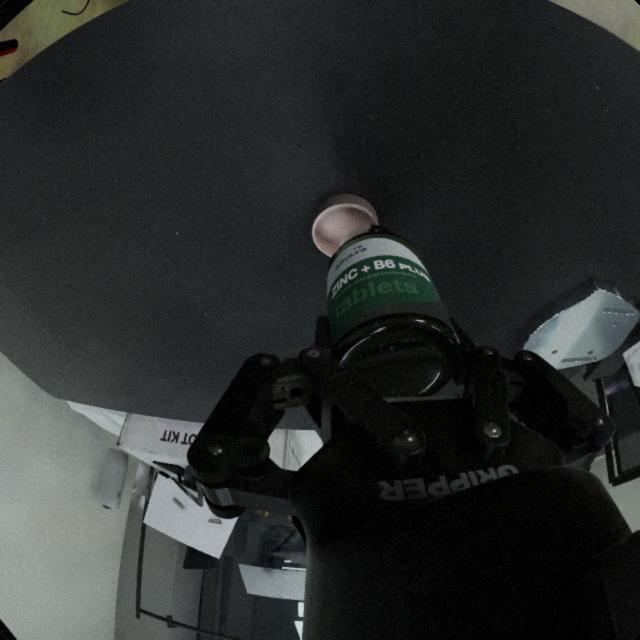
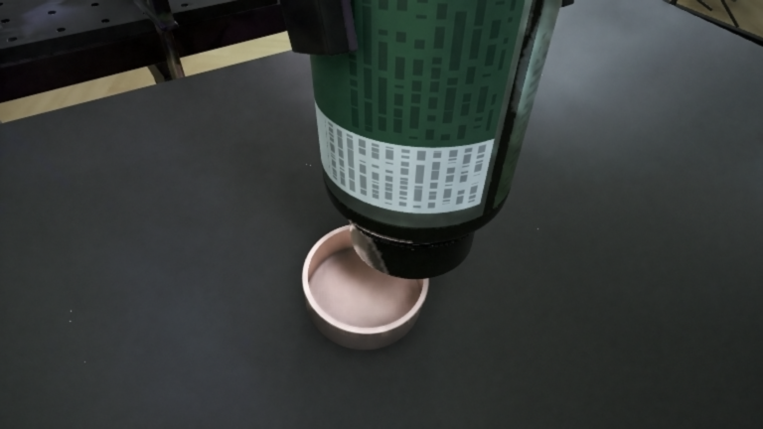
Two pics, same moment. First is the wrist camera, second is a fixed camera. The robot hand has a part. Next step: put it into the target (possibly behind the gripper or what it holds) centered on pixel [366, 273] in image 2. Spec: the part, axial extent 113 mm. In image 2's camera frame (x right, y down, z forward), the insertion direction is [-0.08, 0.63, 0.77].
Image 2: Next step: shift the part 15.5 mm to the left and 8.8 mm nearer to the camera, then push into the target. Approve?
No. Swing the part's tail end 5 degrees to the right and 8 degrees nearer to the camera, pivoting on its leading end. Then make that move, and guide it straight in.
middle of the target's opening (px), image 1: [345, 233]
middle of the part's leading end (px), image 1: [370, 254]
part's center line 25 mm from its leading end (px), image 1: [374, 271]
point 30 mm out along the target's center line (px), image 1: [347, 257]
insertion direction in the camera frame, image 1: [0.04, -0.76, 0.65]
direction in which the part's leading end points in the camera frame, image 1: [0.02, -0.65, 0.76]
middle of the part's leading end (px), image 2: [411, 232]
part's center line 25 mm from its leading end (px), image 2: [414, 181]
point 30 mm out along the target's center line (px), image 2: [370, 230]
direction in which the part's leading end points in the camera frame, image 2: [-0.01, 0.74, 0.67]
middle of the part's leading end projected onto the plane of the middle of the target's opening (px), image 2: [404, 261]
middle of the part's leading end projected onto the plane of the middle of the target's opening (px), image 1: [367, 237]
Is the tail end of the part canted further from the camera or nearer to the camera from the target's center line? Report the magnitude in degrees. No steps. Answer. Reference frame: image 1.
9 degrees nearer
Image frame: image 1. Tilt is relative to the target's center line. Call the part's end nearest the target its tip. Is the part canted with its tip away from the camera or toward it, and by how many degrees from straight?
Tip away from the camera, 9°
